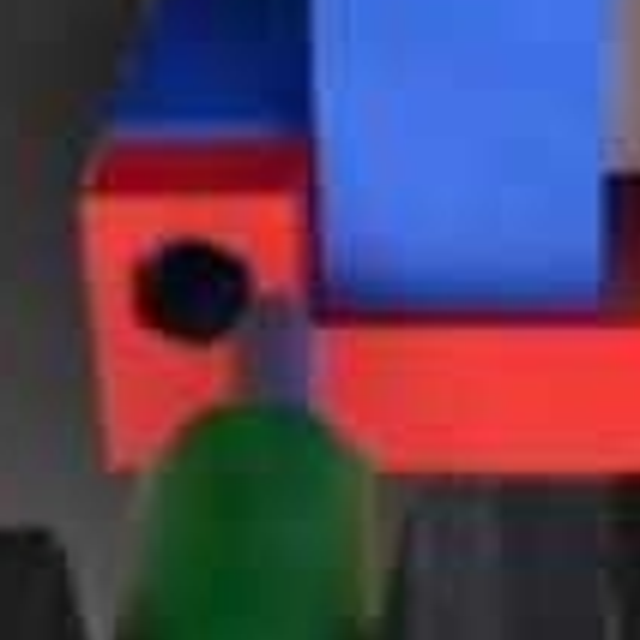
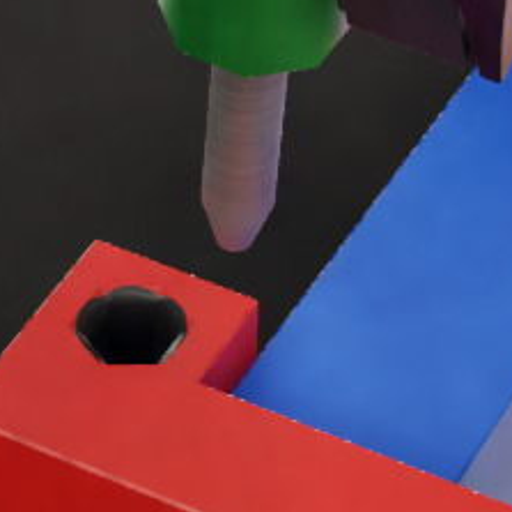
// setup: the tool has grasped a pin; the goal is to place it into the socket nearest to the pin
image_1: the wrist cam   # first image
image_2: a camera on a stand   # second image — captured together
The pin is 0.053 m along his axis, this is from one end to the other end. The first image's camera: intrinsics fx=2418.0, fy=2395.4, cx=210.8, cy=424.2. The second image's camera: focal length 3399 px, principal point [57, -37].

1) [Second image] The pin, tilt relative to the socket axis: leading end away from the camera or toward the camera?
away
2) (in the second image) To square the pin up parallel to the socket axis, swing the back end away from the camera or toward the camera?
away
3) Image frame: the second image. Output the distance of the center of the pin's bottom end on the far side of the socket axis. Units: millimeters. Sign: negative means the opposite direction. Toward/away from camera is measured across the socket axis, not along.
0
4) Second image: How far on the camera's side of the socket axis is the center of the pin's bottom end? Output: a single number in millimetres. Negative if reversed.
0
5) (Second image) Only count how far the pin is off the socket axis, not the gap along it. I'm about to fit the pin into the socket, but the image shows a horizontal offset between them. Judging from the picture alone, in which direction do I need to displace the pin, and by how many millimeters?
Left, 8 mm.
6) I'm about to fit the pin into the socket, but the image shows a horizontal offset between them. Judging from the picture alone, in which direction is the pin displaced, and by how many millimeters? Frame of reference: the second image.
Right, 8 mm.
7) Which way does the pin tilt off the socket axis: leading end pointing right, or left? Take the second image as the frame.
left
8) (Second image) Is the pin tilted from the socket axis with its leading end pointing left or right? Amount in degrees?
left, 3°
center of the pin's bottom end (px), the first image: [276, 306]
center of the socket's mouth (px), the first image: [193, 289]
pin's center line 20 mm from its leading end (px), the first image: [263, 458]
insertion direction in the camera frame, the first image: [0.12, -0.52, 0.84]
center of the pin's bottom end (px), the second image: [233, 241]
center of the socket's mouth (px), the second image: [132, 324]
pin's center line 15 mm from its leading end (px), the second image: [246, 106]
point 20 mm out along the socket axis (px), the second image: [131, 145]
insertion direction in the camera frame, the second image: [0.02, 0.78, 0.62]
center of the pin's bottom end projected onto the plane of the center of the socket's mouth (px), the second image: [232, 326]
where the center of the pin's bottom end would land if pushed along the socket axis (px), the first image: [289, 243]
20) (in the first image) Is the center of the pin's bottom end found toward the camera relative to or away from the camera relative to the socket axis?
toward
